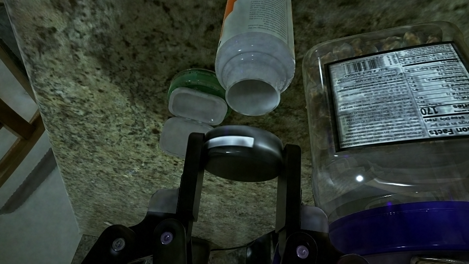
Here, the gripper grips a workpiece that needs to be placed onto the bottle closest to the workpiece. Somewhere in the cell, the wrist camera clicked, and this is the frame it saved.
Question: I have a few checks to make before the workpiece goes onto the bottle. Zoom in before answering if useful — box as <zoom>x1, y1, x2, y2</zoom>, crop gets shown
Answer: <zoom>150, 60, 300, 210</zoom>
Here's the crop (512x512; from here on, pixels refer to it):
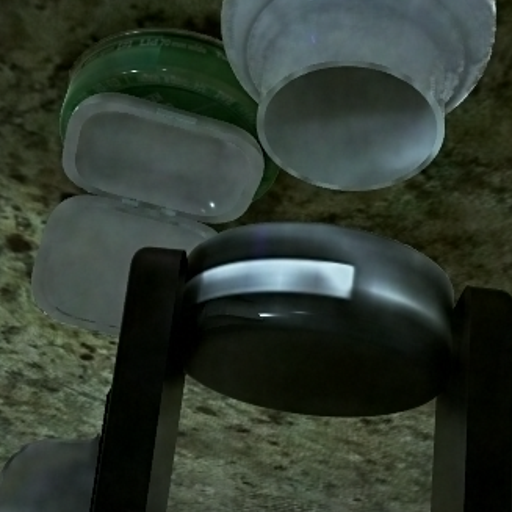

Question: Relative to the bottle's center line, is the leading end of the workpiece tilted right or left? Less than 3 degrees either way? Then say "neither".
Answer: neither

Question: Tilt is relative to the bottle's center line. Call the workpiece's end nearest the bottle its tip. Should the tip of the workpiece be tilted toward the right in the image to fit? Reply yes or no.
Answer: no

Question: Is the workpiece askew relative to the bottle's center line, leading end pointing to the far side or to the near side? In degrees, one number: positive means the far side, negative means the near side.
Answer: -8.9

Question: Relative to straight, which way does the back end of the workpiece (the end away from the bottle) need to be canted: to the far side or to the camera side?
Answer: Camera side

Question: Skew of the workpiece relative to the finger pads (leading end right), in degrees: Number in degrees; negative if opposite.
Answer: 1.0

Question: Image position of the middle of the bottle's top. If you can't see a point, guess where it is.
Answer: (349, 131)

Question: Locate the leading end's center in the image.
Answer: (318, 285)

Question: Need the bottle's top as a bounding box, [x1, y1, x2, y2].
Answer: [255, 60, 444, 191]

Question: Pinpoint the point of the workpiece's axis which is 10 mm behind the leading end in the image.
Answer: (310, 347)

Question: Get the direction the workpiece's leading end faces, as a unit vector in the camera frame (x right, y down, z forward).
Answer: [0.12, -0.88, 0.45]

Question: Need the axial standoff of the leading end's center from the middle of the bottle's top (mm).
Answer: 31.1 mm

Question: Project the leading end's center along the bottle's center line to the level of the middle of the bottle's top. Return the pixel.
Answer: (331, 132)

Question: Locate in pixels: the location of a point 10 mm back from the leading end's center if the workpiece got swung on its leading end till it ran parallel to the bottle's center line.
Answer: (313, 343)

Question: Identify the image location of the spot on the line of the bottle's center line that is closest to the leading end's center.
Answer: (338, 284)
